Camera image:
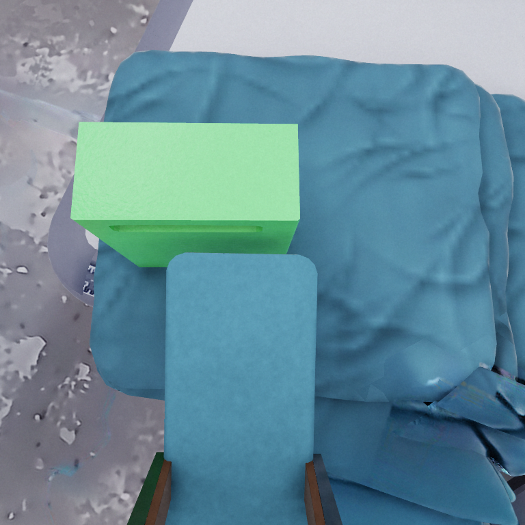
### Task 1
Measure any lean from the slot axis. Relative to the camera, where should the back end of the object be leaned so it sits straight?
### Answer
Toward the camera

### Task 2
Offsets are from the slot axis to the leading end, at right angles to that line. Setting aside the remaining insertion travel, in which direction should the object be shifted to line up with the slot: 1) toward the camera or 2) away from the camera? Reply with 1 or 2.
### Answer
2

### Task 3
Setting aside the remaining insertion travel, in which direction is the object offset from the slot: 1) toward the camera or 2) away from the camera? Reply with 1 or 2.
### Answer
1

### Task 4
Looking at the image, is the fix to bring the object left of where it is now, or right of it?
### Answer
The fix is to bring it left.
